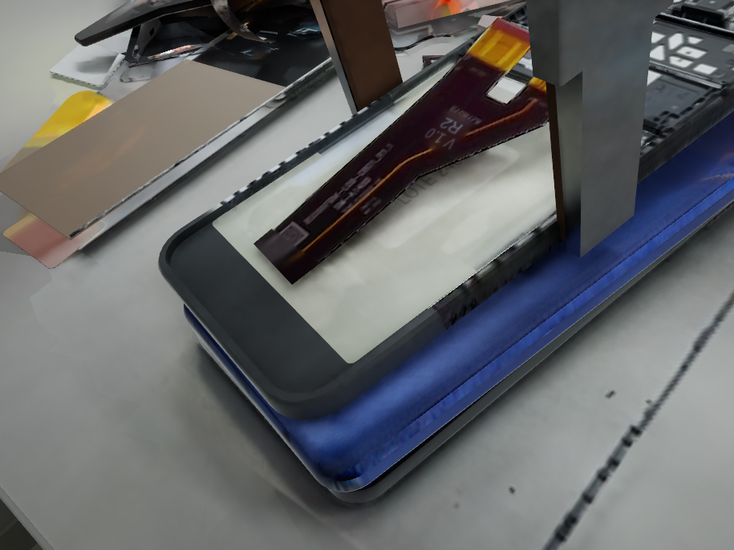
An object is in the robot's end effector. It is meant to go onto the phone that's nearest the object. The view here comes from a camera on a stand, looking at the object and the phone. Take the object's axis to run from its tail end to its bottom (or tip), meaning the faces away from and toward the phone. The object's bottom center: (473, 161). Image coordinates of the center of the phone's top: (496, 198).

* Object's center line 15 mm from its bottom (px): (466, 113)
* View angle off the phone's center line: 52°
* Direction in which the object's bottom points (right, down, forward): [0.28, 0.63, 0.72]
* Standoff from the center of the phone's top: 7 mm
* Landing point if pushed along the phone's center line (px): (475, 183)

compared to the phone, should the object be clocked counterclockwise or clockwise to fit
counterclockwise

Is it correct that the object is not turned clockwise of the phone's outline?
No

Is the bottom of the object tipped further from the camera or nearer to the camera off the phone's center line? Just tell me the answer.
Further

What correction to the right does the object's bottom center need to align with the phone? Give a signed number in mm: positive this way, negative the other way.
5

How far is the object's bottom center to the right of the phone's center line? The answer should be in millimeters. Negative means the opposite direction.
-5

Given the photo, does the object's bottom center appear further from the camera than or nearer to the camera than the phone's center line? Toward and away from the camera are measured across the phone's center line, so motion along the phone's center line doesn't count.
Further

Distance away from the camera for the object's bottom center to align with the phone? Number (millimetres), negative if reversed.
-8
